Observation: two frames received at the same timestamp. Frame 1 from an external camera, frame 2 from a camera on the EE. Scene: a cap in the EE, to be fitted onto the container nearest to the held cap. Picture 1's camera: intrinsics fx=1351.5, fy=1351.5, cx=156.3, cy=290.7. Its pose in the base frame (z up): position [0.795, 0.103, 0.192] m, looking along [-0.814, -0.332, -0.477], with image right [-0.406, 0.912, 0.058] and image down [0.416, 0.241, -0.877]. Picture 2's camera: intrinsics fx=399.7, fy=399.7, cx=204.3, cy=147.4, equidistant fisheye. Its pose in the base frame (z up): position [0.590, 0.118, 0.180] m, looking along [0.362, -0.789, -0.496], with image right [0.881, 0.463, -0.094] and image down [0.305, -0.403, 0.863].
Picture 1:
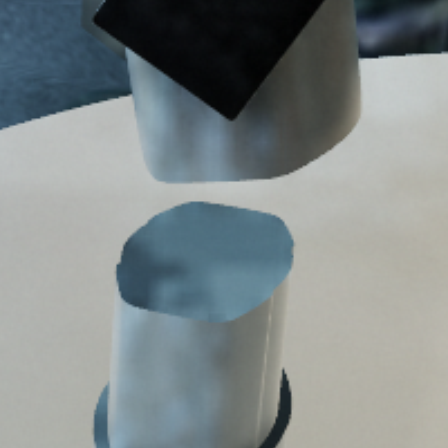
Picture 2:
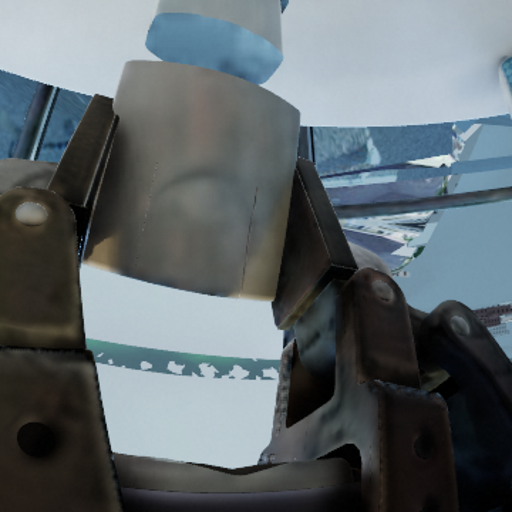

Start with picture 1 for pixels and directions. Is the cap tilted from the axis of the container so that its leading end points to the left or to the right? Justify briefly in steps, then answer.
Leading end at (253, 126)
10 mm back along its center line: (245, 57)
If it were straight, that would be at (260, 59)
The difference has a component of 14.5 px to the left
At about 7.18 px/mm, that's 14.5 / 7.18 = 2.0 mm
Its rear end leans asin(2.0 / 10) = 12° that way, so its leading end points to the right
=> Right
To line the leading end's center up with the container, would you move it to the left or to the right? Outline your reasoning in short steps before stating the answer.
Leading end at (253, 126), container at (207, 254)
Gap along the axis ≈ 20.9 mm
Pushed straight on, it lands at (241, 256)
Its miss has a component of 33.2 px to the right
Scale that way ≈ 6.67 px/mm
Offset = 33.2 / 6.67 = 5.0 mm
=> Left
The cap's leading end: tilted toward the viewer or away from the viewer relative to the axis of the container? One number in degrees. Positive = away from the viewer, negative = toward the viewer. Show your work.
If it were straight, the cap would be seen about 69° from end-on
It's seen about 73° from end-on
Its rear end leans 73 - 69 = 4° away from the viewer, so its leading end points toward the viewer
=> -4
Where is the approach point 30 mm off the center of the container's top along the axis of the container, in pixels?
(224, 62)
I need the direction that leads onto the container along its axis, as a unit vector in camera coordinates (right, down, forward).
[-0.06, 0.88, 0.48]
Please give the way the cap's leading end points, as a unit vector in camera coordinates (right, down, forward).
[0.14, 0.91, 0.40]
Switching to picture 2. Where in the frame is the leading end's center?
(209, 99)
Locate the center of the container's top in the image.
(214, 51)
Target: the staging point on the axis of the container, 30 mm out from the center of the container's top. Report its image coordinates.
(204, 141)
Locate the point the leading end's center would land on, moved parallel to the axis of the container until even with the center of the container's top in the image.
(215, 39)
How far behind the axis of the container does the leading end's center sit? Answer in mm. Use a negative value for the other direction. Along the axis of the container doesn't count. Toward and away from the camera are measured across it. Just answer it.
-5.0
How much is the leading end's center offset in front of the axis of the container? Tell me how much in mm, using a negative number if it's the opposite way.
5.0
